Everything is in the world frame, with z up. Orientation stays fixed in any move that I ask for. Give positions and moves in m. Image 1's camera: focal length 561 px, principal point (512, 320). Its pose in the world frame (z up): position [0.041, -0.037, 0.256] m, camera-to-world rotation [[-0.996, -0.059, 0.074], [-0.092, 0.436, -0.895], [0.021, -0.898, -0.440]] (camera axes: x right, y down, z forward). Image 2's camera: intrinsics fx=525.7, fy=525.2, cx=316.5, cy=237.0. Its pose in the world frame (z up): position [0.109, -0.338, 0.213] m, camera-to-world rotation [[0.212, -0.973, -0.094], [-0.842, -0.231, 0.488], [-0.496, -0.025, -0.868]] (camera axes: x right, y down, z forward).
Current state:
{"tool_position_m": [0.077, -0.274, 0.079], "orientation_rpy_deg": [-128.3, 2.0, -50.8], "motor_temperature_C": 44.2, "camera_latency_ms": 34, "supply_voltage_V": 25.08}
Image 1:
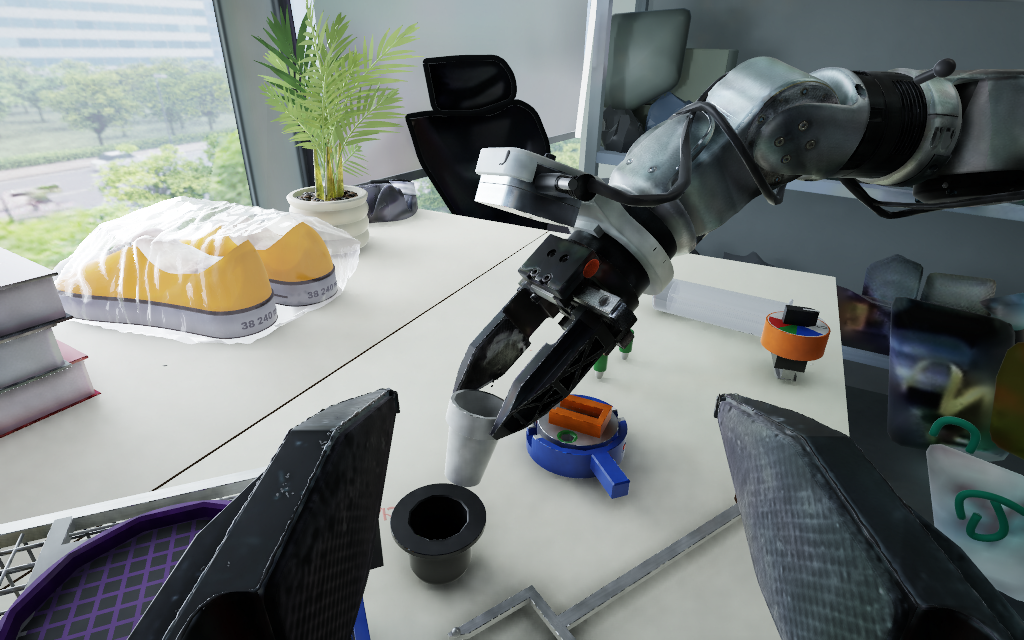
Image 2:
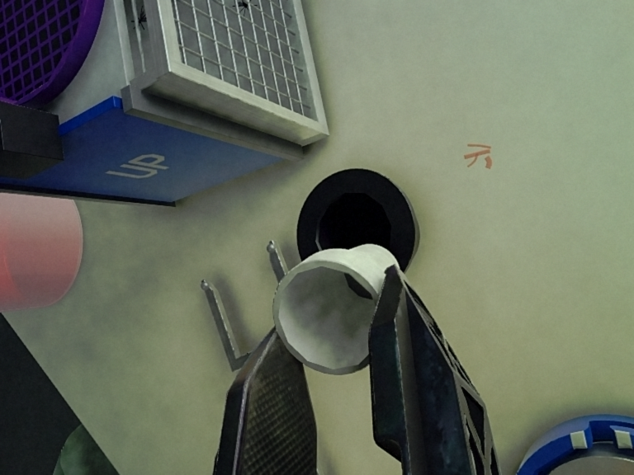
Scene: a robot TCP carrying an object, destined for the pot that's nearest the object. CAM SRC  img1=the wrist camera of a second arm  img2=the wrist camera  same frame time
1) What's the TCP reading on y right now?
-0.274 m
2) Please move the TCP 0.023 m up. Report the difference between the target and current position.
[0.000, 0.000, 0.023]
